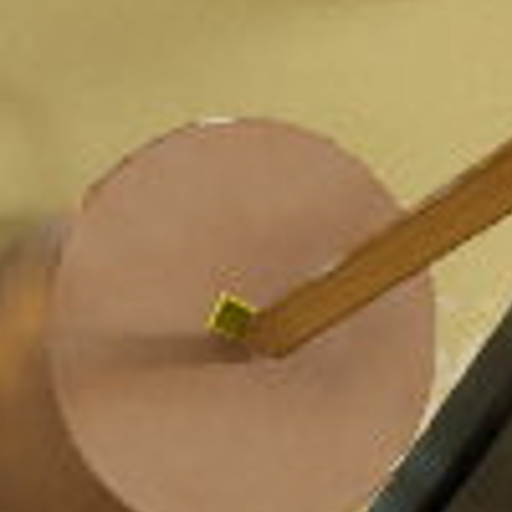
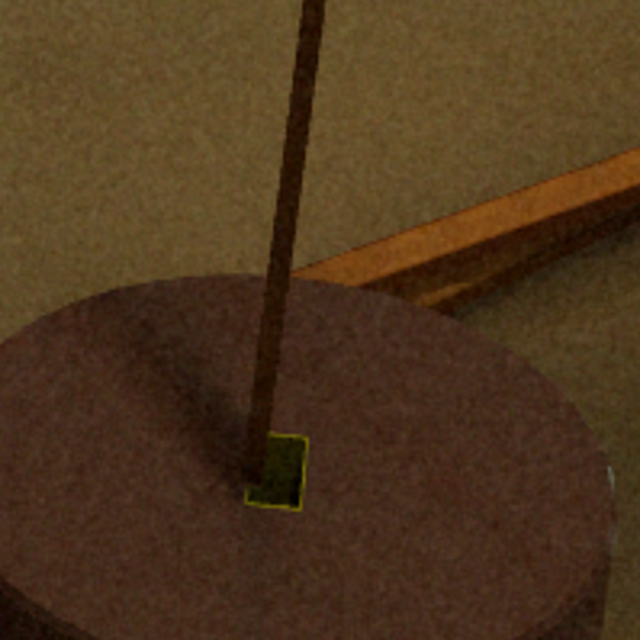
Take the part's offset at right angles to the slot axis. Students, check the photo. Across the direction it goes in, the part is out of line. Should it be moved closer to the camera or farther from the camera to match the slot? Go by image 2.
Farther
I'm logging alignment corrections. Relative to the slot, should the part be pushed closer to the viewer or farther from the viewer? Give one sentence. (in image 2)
It should be pushed farther from the viewer.
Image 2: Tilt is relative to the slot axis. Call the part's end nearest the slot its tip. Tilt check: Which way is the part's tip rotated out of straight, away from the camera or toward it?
The tip is rotated 2° toward the camera.
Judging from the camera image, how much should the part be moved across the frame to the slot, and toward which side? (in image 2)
1.4 mm toward the right
